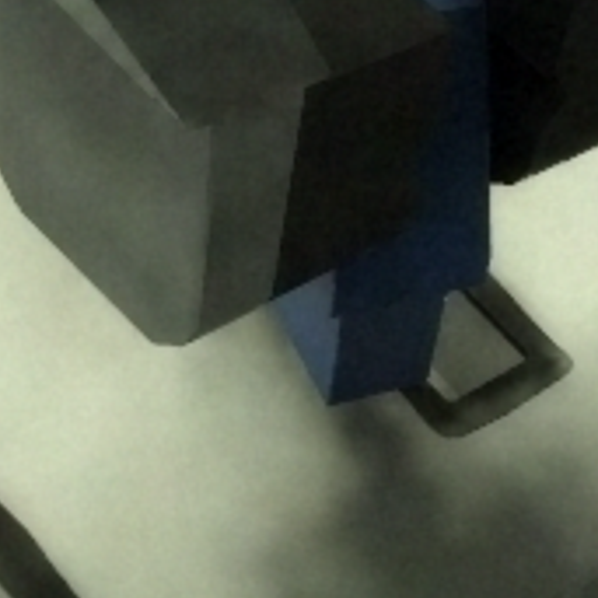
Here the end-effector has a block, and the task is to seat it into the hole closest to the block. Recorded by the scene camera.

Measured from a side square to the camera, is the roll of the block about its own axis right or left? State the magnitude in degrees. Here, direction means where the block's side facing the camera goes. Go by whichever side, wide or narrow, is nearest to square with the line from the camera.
Right, 29.3°
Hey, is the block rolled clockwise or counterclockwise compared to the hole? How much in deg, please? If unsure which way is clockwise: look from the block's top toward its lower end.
Clockwise, 16.2°
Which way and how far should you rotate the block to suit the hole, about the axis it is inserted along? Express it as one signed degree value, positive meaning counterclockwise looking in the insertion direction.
+16.2°
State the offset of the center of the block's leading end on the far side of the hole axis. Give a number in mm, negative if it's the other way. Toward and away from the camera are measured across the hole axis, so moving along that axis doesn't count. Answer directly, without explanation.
-5.7
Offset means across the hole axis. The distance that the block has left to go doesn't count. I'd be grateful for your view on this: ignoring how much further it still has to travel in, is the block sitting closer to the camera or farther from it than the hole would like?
closer
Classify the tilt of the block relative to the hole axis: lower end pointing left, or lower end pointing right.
Right
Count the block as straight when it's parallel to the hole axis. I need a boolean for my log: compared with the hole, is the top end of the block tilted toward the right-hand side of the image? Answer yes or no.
no
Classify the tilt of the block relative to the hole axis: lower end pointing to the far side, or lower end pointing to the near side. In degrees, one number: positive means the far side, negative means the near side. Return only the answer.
-2.9
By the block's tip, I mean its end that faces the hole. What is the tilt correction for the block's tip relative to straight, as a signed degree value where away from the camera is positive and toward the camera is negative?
+2.9°
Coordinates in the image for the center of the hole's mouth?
[397, 282]
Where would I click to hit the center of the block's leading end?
[318, 288]
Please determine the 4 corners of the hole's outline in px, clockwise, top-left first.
[260, 207], [348, 167], [533, 356], [449, 405]
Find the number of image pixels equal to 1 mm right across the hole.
15.5
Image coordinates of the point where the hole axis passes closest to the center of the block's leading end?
[408, 243]
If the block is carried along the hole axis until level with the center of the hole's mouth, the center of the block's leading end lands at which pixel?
[308, 327]
